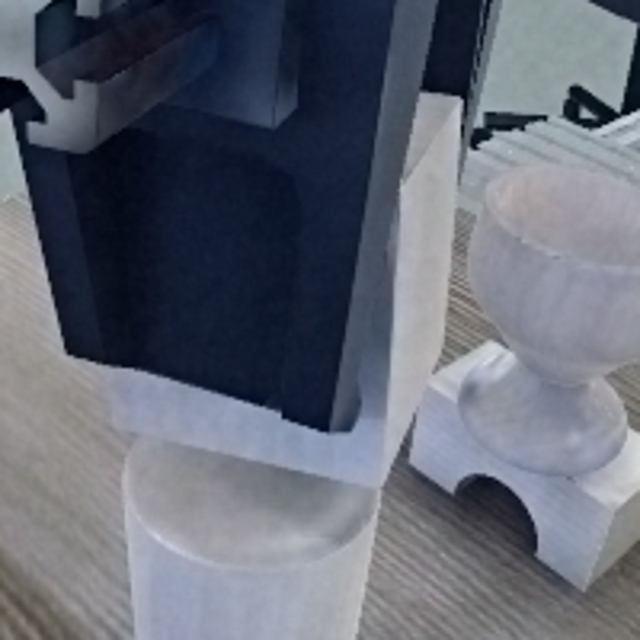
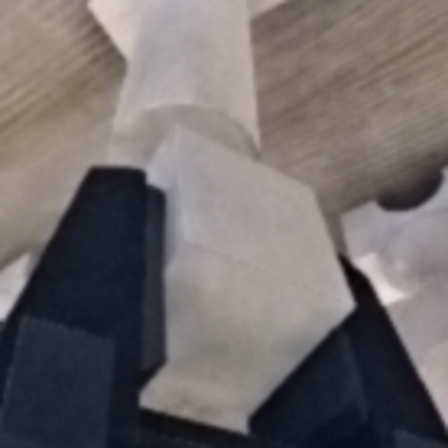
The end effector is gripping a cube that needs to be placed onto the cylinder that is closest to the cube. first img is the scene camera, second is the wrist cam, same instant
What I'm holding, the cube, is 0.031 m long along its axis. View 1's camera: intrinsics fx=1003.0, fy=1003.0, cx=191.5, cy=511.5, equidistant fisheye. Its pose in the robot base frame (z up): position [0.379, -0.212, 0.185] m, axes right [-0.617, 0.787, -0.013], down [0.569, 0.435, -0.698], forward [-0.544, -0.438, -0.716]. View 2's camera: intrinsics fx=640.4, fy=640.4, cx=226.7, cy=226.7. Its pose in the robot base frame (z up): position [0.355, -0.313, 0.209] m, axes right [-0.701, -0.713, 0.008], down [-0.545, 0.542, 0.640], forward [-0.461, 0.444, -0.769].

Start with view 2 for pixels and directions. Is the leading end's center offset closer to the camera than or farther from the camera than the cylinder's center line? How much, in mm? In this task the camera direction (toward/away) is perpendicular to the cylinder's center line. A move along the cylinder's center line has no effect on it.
Farther, 4.2 mm

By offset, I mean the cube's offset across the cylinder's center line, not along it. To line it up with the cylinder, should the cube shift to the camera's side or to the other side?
the camera's side

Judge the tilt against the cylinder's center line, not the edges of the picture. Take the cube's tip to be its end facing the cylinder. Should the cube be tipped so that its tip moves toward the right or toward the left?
Its tip should move toward the right.

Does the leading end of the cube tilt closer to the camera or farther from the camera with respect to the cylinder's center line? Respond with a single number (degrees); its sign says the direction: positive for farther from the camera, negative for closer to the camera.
2

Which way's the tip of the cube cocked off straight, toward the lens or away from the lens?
Away
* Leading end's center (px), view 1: (288, 385)
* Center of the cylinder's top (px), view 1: (252, 470)
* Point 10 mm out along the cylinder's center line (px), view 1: (255, 401)
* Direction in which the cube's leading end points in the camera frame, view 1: [0.05, 0.76, 0.65]
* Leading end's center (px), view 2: (204, 215)
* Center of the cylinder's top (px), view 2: (183, 169)
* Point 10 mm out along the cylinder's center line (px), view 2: (181, 201)
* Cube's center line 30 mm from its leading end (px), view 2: (220, 335)
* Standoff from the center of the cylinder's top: 8.5 mm
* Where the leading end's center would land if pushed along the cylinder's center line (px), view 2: (205, 188)
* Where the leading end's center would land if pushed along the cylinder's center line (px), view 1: (284, 442)

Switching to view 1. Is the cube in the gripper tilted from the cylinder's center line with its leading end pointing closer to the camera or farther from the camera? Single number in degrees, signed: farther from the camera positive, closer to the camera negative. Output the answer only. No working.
-5

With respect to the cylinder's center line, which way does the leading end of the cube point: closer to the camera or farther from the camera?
Closer

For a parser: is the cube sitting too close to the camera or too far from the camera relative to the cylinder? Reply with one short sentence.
It is too far from the camera.

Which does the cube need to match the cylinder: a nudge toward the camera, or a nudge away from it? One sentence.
It needs a nudge toward the camera.
